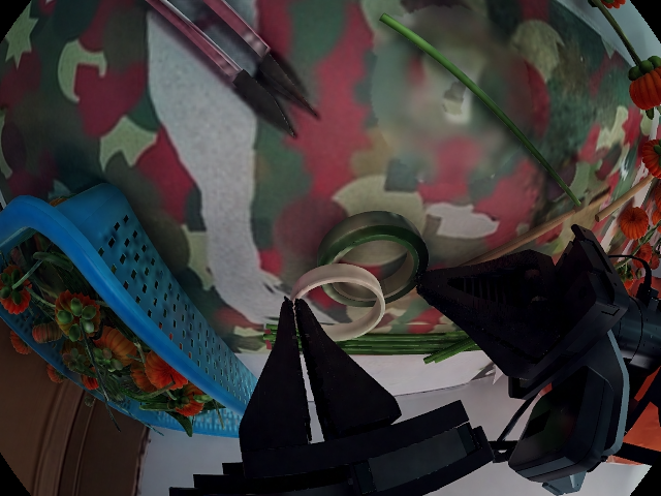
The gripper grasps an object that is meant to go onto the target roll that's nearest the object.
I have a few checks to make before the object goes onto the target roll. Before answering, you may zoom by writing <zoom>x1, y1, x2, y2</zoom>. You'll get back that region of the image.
<zoom>160, 110, 450, 400</zoom>
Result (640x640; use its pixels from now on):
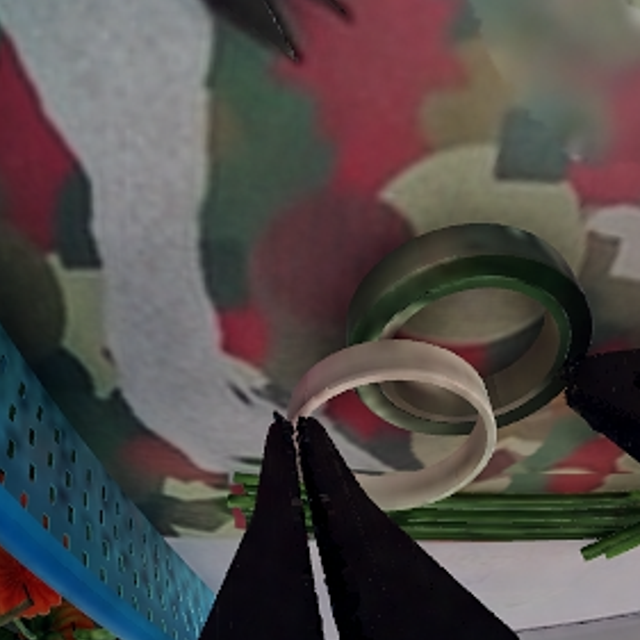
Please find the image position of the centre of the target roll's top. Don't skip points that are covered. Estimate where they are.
(474, 359)
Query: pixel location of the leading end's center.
(388, 418)
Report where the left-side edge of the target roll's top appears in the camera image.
(349, 382)
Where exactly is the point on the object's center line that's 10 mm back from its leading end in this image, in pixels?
(391, 449)
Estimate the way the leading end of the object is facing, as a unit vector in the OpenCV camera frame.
[-0.05, -0.57, 0.82]
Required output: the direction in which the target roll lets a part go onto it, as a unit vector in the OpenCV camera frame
[-0.07, -0.63, 0.77]
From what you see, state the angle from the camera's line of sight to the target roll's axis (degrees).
46°
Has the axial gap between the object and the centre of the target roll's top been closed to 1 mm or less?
no
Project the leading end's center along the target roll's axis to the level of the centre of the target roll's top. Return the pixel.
(385, 391)
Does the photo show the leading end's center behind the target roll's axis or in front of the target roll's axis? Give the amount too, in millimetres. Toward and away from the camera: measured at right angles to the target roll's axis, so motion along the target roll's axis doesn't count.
behind, 6.0 mm
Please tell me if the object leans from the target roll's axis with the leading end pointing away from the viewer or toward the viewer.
away
